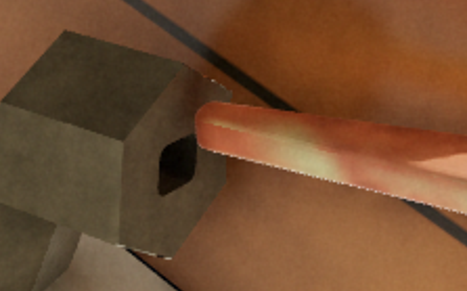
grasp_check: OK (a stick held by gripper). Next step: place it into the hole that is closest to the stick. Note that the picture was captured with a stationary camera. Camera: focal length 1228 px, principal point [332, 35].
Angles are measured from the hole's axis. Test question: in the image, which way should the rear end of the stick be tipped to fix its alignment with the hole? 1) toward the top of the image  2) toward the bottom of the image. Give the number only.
2
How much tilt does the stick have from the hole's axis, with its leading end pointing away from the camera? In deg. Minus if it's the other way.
-6.7
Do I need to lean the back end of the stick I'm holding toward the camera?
Yes.
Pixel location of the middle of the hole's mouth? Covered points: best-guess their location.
[177, 164]
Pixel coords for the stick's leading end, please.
[198, 123]
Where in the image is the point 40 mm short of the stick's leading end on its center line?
[433, 167]
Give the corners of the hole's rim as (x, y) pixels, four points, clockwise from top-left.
[160, 148], [198, 130], [194, 179], [157, 199]
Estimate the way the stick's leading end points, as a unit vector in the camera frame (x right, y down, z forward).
[-0.94, -0.15, 0.32]
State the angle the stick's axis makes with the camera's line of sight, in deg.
66.0°
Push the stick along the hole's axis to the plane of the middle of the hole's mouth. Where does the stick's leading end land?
[187, 119]
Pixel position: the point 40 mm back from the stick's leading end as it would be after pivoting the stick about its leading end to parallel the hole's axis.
[418, 190]
